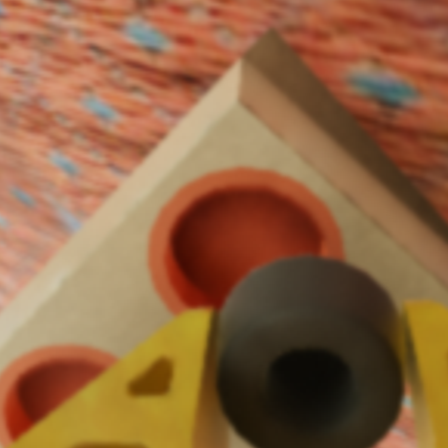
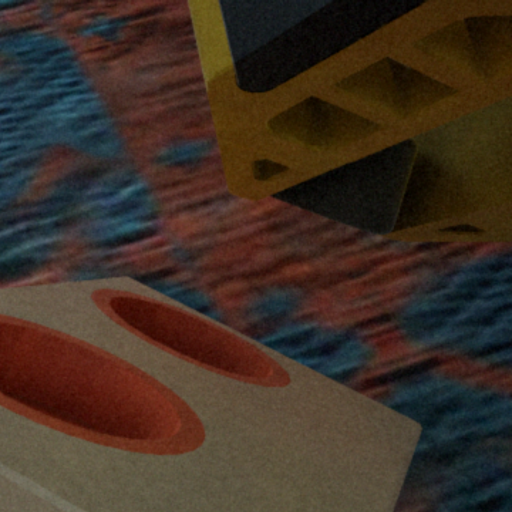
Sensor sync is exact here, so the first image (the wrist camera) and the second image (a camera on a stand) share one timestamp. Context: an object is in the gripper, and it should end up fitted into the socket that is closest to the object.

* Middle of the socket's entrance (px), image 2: x=191, y=335
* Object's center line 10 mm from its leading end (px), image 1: x=309, y=375
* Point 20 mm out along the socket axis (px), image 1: x=242, y=322
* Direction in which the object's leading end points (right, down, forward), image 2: [-0.33, 0.90, 0.29]
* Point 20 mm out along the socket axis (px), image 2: x=247, y=211
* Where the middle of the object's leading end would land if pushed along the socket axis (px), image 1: x=301, y=258
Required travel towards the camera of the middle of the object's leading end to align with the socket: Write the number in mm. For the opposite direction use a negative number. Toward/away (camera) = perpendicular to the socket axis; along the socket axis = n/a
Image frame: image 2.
+5.2
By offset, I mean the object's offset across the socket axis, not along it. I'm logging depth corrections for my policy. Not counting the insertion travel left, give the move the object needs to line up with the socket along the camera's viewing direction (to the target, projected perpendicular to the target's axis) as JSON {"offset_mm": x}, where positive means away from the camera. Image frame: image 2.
{"offset_mm": -5.2}
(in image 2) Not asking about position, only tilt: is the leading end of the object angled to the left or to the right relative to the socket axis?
Right
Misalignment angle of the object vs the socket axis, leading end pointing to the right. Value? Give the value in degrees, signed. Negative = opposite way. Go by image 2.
+4
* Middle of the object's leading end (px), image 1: x=309, y=335
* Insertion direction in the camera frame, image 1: [0.08, -0.37, 0.93]
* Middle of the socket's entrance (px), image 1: x=244, y=259
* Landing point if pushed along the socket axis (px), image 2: x=240, y=350
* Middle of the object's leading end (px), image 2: x=307, y=206
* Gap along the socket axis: 23.9 mm
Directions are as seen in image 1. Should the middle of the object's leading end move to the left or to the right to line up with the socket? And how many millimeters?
Left, 9.3 mm
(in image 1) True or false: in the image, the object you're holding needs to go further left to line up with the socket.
True
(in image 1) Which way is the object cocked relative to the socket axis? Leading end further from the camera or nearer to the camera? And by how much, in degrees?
Further, 2°
